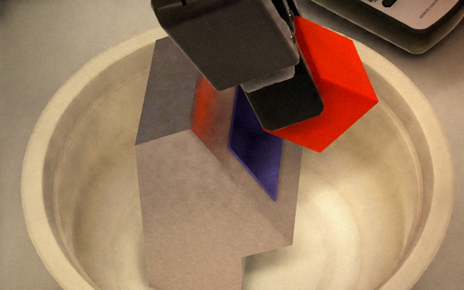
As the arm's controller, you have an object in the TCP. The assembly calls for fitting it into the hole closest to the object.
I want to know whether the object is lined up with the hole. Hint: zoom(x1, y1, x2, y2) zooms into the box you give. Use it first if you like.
zoom(180, 0, 440, 260)
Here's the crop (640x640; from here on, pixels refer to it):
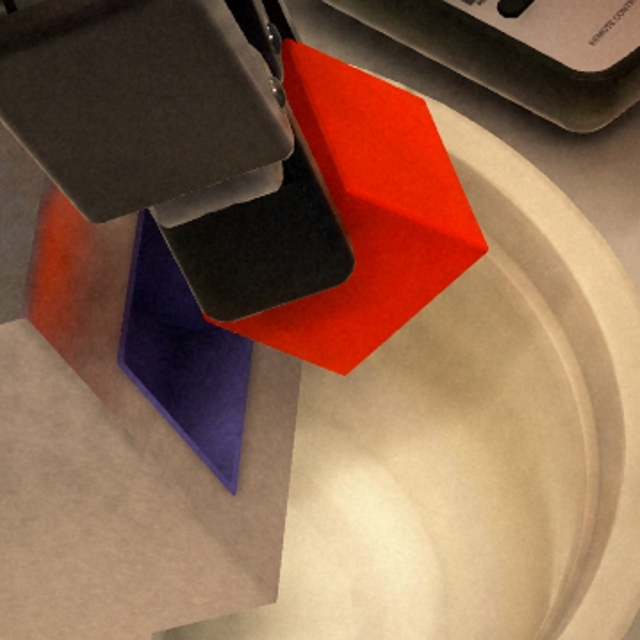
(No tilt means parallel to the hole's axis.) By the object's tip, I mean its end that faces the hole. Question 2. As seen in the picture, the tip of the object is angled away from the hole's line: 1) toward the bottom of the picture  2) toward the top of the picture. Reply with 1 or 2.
1
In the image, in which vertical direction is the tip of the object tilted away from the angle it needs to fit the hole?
Down
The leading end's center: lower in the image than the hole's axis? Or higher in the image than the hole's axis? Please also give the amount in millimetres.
7.3 mm higher
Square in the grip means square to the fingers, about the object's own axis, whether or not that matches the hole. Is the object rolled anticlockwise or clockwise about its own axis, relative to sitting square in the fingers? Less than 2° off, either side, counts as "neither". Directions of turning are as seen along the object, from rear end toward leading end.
anticlockwise
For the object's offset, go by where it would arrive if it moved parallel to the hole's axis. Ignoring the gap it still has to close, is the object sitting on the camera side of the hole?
Yes
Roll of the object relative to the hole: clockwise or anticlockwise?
anticlockwise
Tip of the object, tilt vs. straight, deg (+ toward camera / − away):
-3°
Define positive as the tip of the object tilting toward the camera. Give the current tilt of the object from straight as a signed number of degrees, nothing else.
-3
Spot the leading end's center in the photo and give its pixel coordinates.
(247, 271)
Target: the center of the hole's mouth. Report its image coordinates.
(188, 341)
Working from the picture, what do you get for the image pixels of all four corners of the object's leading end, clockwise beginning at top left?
(147, 165), (287, 225), (346, 377), (204, 321)
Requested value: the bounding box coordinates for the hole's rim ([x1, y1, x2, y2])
[122, 198, 250, 484]
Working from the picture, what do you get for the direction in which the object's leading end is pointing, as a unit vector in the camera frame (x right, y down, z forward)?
[-0.66, 0.59, 0.47]
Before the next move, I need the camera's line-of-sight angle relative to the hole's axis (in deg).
64
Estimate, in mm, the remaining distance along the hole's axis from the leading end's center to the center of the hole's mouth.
13.2 mm
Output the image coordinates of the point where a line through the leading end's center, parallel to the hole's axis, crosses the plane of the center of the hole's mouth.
(167, 295)
